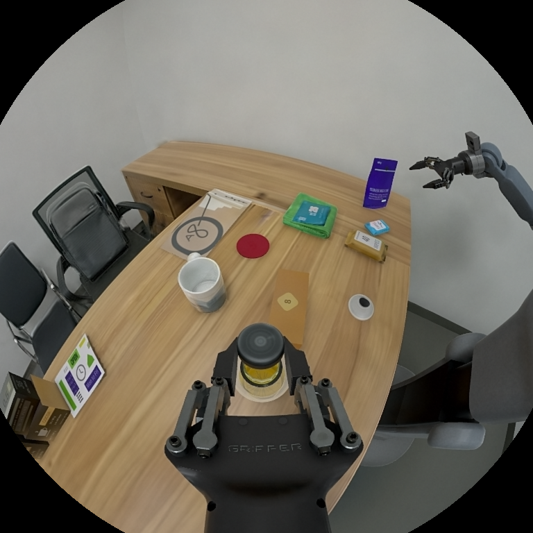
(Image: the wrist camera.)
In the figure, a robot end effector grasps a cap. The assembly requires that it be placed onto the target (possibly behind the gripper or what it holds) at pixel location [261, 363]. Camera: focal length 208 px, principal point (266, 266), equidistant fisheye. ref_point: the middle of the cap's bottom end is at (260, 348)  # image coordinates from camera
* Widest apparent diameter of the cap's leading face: 47 px
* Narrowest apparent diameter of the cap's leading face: 41 px
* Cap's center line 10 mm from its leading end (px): (260, 343)
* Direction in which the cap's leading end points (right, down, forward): [-0.01, 0.75, 0.66]

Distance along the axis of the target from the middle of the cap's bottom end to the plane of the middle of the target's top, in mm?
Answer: Hard to tell when looking along the axis: roughly 8 to 29 mm. A look from the side would help.
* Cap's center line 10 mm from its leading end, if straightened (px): (260, 345)

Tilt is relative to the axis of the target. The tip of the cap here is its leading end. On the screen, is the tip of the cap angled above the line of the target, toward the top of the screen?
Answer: No

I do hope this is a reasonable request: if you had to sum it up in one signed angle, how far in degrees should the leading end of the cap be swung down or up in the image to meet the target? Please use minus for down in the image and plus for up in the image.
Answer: +11°

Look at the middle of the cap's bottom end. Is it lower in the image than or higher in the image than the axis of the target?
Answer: Higher

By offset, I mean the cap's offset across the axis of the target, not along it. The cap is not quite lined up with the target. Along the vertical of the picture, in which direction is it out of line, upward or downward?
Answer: Upward

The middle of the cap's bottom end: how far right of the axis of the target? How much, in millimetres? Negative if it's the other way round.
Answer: 0
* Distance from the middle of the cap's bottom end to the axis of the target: 10 mm
